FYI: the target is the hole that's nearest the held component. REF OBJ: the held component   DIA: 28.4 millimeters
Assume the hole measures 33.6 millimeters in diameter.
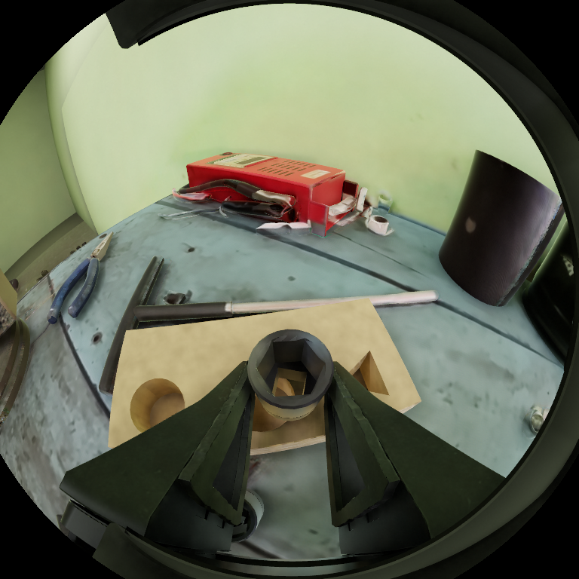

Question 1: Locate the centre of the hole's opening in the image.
(260, 398)
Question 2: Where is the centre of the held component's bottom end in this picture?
(289, 392)
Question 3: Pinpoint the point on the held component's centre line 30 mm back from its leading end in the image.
(290, 373)
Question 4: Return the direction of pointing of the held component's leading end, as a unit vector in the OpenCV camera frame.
[-0.01, 0.63, 0.78]
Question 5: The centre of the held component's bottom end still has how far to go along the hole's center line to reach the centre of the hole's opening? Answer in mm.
4.3 mm
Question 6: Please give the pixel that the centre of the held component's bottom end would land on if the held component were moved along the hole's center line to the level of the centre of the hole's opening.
(289, 395)
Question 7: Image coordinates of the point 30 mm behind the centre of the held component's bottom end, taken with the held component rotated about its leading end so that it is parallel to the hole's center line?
(290, 365)
